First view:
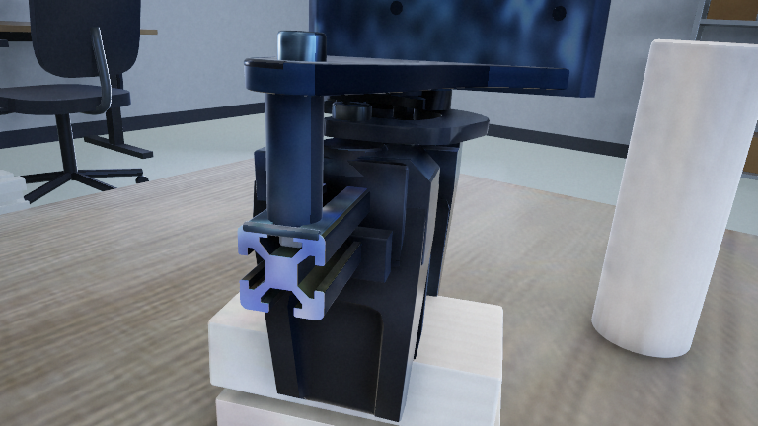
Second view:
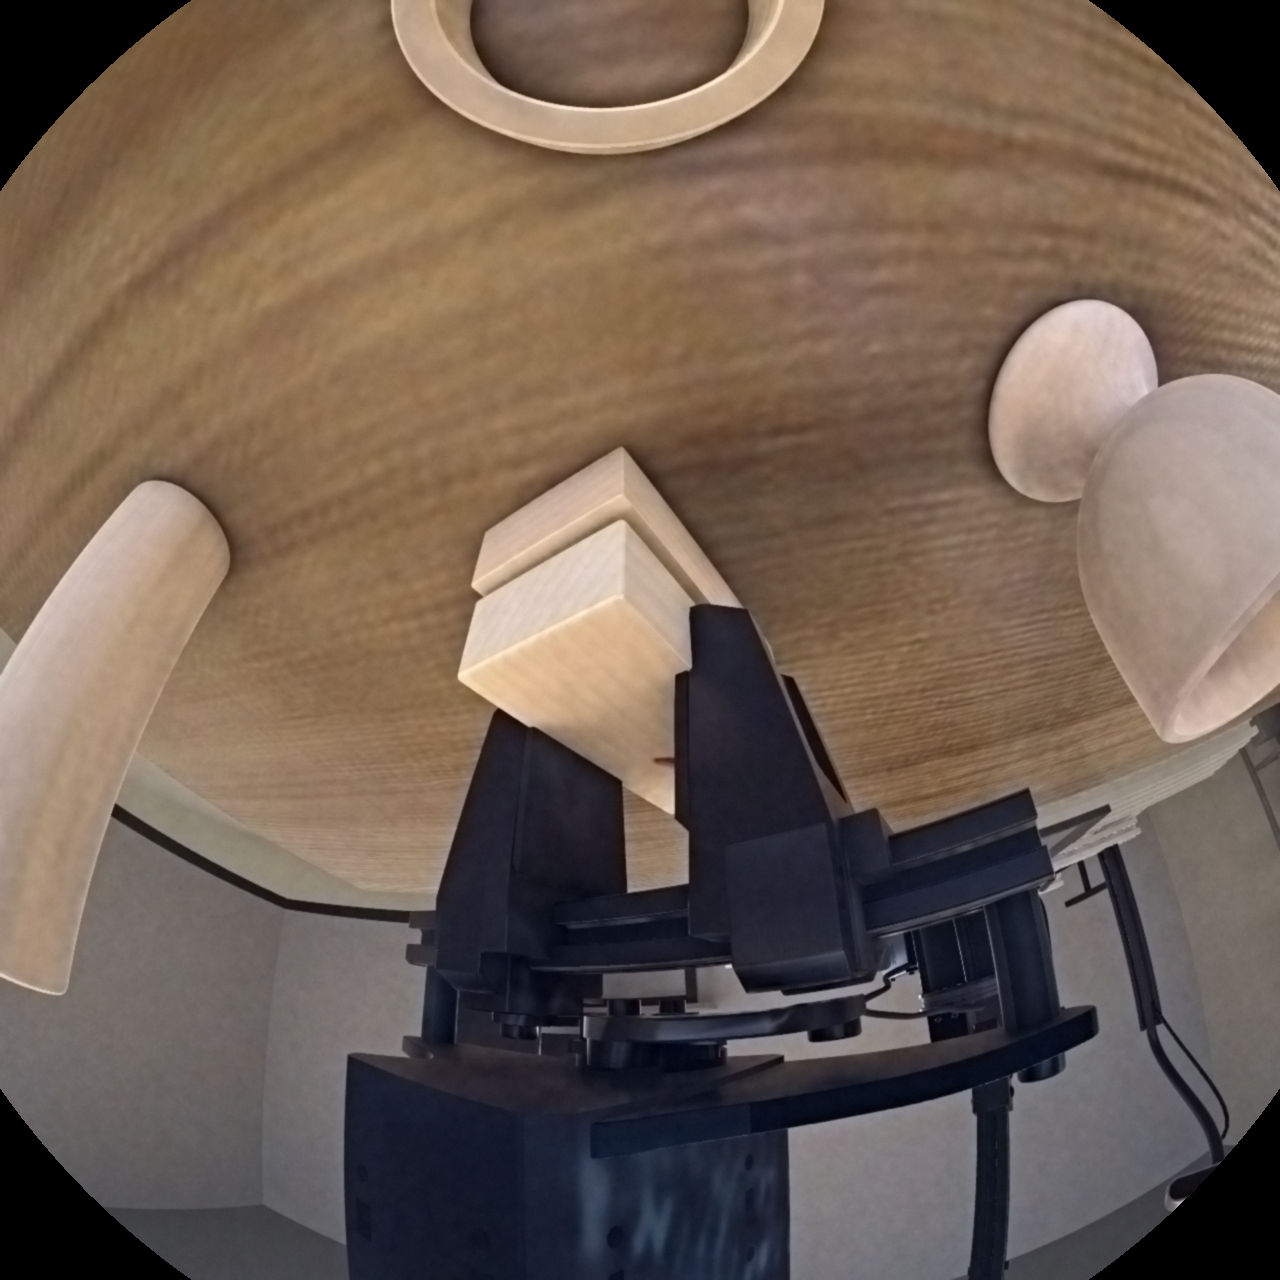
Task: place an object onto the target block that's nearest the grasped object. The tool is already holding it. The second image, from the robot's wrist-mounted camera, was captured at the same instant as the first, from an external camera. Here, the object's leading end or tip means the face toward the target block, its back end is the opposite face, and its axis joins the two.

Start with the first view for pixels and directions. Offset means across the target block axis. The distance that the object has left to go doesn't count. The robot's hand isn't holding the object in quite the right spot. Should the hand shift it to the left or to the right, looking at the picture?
It should shift it to the right.
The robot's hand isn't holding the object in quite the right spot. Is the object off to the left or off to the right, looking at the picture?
It's off to the left.
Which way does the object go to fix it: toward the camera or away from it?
Toward the camera, 1.0 mm.
